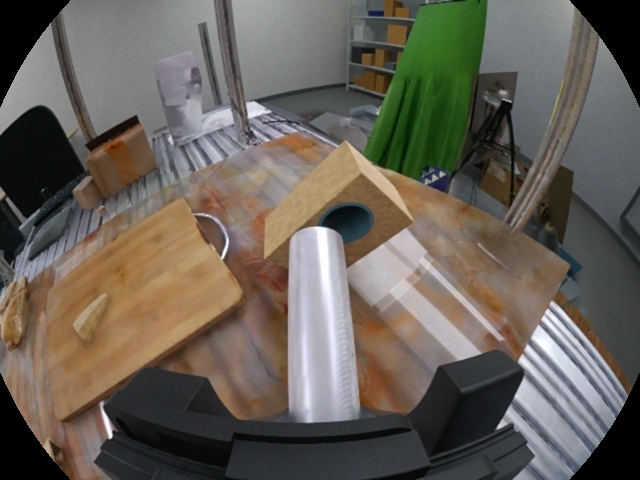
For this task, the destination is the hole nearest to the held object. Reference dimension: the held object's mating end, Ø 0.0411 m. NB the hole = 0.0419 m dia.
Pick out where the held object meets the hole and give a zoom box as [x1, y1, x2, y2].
[190, 180, 480, 470]
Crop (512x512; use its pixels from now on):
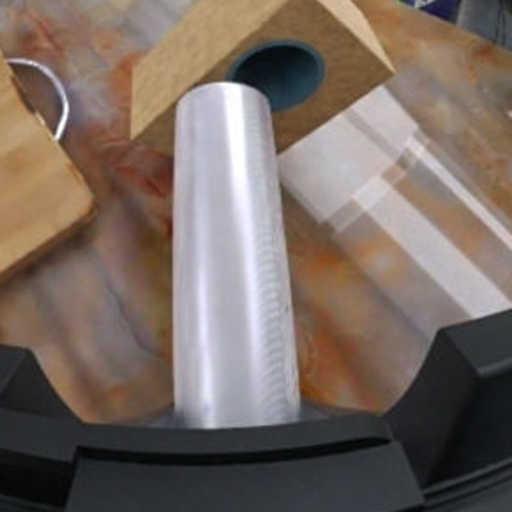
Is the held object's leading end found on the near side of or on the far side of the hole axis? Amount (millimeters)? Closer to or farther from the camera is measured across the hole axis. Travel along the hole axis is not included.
5.2 mm to the near side
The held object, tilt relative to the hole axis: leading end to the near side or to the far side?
near side
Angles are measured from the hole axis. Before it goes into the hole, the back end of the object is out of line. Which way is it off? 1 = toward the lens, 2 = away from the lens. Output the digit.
2
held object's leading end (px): (222, 110)
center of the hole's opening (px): (276, 78)
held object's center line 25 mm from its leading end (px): (225, 160)
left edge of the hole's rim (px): (232, 88)
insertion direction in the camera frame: [-0.13, -0.74, 0.66]
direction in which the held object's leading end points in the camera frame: [-0.05, -0.81, 0.58]
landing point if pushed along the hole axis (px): (218, 83)
